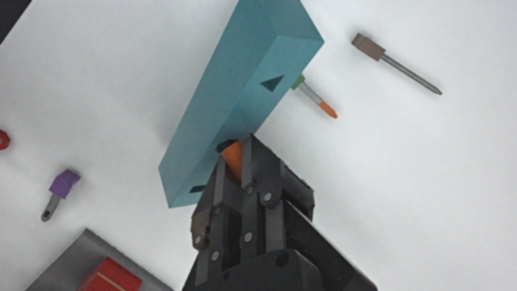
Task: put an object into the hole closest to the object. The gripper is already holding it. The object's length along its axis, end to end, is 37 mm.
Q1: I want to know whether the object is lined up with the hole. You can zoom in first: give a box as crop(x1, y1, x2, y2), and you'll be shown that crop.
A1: crop(180, 80, 280, 180)
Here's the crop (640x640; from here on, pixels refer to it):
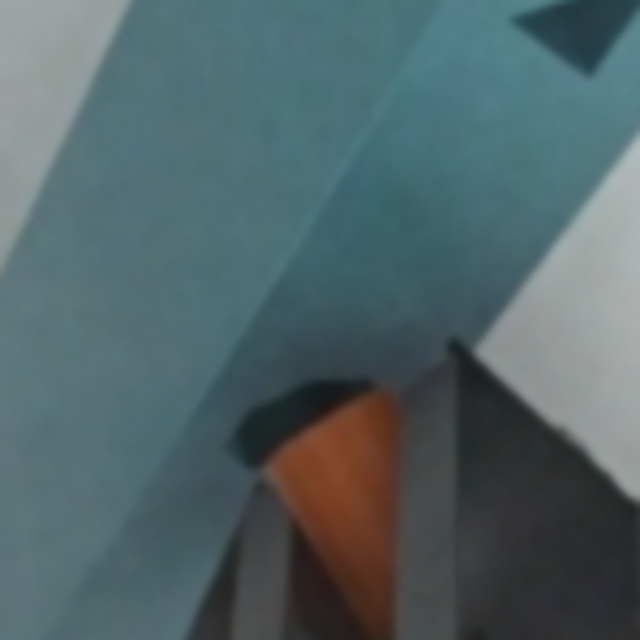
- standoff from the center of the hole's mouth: 4.0 mm
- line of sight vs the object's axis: 83.1 degrees
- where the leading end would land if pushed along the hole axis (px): (312, 386)

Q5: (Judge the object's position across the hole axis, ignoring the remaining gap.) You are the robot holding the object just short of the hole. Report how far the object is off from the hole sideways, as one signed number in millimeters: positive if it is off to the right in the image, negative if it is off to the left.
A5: +1.5 mm

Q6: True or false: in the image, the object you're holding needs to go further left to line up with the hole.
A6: True
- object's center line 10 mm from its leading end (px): (390, 526)
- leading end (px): (327, 425)

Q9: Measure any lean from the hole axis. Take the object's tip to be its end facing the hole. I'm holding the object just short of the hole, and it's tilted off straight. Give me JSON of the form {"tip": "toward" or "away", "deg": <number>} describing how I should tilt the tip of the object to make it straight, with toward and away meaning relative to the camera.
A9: {"tip": "away", "deg": 19.2}

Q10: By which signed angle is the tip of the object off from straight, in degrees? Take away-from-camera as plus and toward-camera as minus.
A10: -19.2°

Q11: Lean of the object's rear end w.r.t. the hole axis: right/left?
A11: right

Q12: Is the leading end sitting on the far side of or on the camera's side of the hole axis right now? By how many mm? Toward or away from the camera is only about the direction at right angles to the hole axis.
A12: 6.6 mm to the camera's side
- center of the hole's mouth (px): (307, 424)
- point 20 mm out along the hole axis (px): (381, 626)
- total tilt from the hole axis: 22.3 degrees
